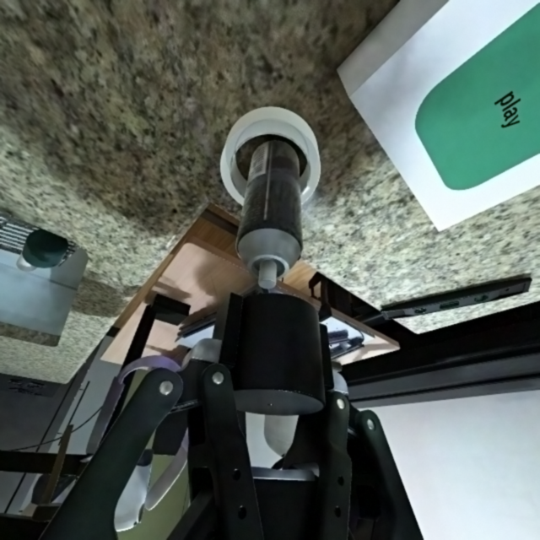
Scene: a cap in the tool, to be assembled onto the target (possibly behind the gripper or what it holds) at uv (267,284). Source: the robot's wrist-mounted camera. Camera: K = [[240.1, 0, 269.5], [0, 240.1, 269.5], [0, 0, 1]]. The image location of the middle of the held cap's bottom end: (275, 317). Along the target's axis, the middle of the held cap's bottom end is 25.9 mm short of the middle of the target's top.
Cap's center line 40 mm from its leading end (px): (271, 389)
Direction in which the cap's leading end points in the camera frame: [0.06, -0.75, 0.66]
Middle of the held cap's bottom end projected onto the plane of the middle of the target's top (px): (276, 282)
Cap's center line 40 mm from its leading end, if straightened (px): (272, 391)

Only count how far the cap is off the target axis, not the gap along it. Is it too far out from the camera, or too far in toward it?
Too far in toward the camera, 3.4 mm.

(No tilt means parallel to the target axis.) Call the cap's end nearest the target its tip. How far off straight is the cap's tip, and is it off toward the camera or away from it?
3.2°, away from the camera

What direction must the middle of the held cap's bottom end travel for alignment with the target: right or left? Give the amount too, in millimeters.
Left, 6.2 mm

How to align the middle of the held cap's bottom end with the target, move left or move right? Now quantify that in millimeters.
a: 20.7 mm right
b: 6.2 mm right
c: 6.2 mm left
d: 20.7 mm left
c
